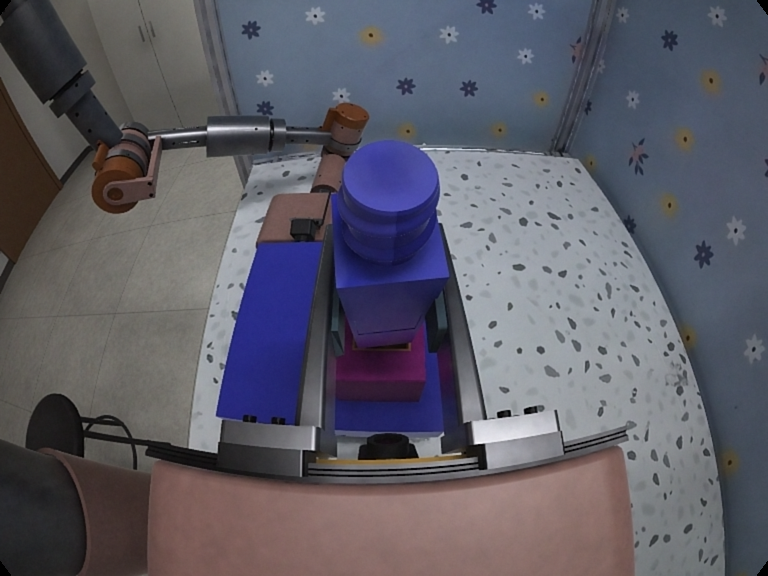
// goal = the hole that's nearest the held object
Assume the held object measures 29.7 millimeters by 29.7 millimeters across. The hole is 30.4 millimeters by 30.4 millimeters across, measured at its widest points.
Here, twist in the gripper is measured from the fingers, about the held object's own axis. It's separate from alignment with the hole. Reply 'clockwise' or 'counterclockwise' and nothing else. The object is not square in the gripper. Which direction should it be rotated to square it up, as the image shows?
clockwise
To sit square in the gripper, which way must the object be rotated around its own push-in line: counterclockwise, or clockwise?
It must be rotated clockwise, by 5 degrees.
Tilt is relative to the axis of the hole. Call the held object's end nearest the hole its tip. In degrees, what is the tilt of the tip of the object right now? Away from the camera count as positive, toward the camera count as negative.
+14°
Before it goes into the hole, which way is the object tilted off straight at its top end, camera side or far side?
Camera side
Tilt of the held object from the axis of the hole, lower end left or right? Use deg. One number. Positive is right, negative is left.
-2
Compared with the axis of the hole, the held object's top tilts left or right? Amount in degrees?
right, 2°
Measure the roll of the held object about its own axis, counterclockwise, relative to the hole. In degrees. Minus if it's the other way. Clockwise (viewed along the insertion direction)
8
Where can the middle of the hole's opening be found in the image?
(382, 324)
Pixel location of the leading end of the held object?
(381, 319)
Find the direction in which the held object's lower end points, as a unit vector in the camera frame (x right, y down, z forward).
[-0.02, 0.33, 0.94]
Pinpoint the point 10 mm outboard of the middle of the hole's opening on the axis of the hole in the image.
(381, 316)
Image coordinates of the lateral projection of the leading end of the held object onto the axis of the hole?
(381, 319)
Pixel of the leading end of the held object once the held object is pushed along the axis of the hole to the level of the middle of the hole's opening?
(382, 324)
